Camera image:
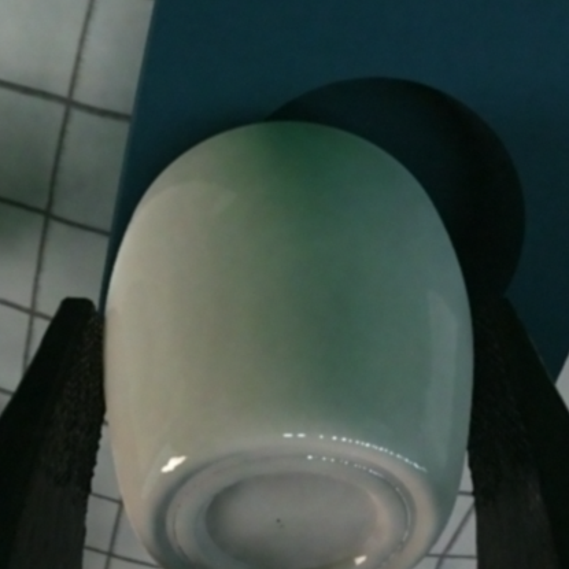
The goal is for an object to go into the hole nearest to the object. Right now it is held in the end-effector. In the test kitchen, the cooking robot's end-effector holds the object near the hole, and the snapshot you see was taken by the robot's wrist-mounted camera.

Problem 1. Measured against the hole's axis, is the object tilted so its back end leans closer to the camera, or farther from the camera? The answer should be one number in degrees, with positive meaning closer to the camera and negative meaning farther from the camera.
-4
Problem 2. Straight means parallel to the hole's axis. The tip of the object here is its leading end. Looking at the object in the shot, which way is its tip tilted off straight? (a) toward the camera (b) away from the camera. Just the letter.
a
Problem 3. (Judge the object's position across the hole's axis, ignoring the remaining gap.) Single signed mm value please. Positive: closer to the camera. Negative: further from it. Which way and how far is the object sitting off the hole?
-3.5
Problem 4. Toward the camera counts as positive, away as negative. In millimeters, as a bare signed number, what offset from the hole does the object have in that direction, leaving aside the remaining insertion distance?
-3.5
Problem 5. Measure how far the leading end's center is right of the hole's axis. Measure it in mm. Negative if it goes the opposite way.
-21.4
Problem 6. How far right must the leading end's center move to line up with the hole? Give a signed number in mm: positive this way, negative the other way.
21.4
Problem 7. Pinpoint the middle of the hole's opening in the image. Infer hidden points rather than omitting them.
(370, 241)
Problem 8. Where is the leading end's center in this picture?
(283, 277)
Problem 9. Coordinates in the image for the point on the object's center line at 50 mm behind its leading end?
(287, 419)
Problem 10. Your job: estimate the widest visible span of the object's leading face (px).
319 px
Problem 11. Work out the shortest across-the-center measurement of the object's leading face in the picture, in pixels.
281 px
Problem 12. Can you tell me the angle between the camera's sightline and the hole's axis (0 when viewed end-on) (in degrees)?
23 degrees
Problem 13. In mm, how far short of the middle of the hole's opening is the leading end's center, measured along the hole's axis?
2.9 mm
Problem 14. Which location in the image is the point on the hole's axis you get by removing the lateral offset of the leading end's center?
(371, 246)
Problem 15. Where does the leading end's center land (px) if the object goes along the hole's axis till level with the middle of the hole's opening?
(282, 272)
